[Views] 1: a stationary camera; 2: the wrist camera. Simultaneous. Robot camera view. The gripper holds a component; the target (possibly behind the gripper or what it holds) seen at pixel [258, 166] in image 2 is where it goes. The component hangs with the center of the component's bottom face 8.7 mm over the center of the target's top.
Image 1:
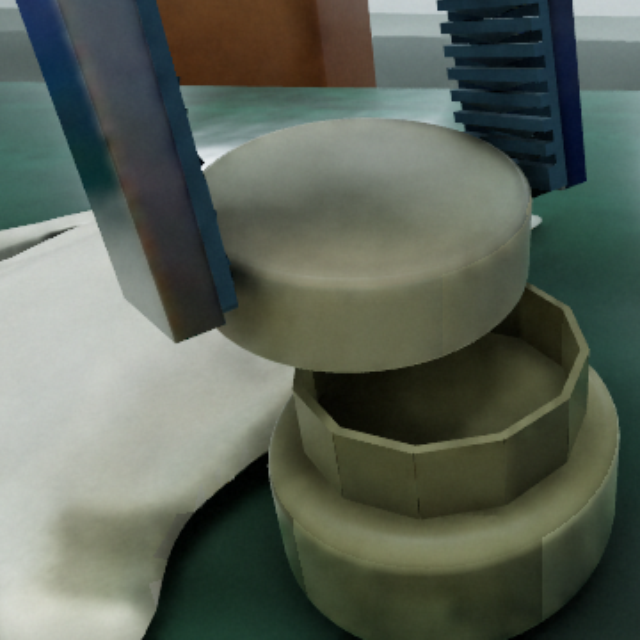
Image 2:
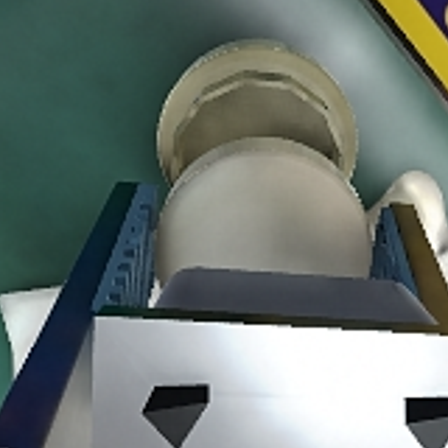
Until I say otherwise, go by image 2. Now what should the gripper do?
Tilt the component's rear end 6° away from the camera, pivoting on its leading end. Shift the component 1.3 mm left and 16.0 mm towards the camera. Then slide it straight on.
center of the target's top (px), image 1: (442, 344)
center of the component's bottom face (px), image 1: (370, 265)
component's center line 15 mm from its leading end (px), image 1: (366, 185)
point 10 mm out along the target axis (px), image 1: (439, 290)
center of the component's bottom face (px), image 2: (263, 235)
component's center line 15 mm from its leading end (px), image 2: (264, 257)
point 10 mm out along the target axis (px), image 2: (258, 179)
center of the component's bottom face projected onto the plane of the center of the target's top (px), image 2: (263, 222)
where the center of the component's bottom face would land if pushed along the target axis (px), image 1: (374, 308)
